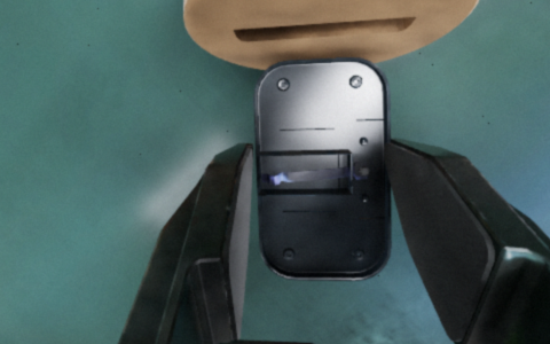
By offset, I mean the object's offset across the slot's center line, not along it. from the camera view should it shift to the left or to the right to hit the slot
to the right

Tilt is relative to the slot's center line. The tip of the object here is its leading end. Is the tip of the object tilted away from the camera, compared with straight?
No

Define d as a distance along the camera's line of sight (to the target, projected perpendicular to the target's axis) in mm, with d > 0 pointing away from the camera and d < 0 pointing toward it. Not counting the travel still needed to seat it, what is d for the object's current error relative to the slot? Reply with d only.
16.1
